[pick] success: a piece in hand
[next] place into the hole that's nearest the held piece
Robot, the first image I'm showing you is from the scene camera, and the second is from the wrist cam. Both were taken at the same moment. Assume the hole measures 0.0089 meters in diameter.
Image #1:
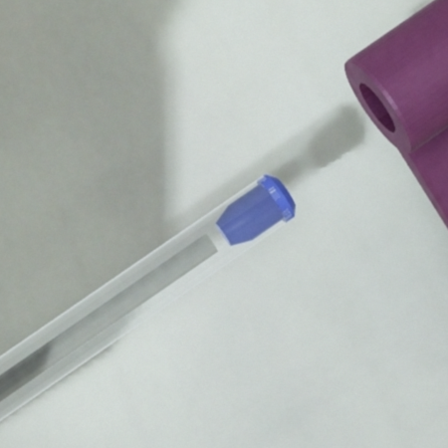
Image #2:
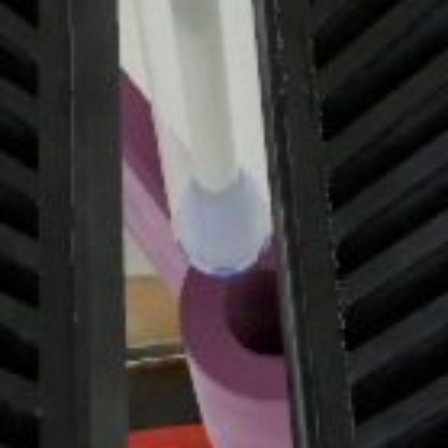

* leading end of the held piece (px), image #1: (285, 191)
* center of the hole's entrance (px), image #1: (377, 107)
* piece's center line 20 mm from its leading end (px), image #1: (171, 270)
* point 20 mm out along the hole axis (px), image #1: (267, 184)
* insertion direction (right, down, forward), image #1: [0.81, -0.56, 0.15]
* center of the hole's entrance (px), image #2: (274, 305)
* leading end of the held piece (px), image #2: (223, 234)
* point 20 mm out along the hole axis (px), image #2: (263, 225)
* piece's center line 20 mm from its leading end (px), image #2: (211, 134)
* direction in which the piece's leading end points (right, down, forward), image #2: [0.00, 0.48, 0.88]
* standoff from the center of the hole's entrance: 18.7 mm
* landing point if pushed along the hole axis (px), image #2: (238, 308)
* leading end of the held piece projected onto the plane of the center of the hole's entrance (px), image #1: (389, 119)

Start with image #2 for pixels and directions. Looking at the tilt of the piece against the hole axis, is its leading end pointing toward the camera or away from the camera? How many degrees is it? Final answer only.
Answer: toward, 1 degree
